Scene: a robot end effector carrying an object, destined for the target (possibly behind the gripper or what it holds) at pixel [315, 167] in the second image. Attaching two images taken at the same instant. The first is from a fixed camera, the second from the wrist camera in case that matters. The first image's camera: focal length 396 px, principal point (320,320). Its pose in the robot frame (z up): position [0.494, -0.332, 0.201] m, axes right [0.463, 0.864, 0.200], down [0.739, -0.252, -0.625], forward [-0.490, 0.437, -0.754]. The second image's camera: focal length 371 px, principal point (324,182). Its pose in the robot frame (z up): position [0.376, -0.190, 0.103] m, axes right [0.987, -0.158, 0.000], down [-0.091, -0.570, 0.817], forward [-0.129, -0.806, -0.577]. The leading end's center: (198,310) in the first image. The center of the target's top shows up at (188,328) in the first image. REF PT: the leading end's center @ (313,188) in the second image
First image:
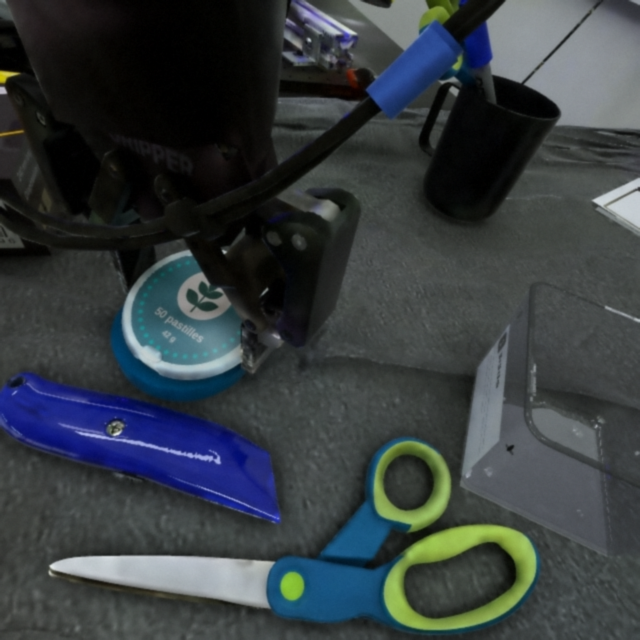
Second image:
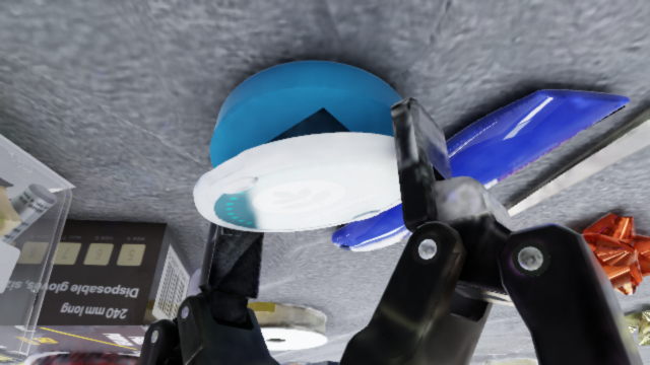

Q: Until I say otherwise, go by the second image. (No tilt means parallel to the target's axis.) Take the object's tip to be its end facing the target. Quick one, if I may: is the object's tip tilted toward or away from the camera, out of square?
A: Toward
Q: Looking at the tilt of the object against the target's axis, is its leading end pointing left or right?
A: Left
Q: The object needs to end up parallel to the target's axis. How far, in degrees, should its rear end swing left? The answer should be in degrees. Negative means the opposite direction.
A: +9.1
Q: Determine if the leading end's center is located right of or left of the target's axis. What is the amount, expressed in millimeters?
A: Left, 0.6 mm
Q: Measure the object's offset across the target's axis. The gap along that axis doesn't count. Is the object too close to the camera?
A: Yes.
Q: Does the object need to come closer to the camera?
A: No.
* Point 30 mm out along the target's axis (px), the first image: (185,291)
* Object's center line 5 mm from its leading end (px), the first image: (196,306)
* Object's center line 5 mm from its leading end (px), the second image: (315,201)
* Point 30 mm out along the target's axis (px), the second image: (313,238)
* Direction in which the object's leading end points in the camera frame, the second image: [-0.15, -0.92, 0.36]
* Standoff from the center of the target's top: 13.6 mm
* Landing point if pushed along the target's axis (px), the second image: (313,157)
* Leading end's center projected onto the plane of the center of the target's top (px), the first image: (199,326)
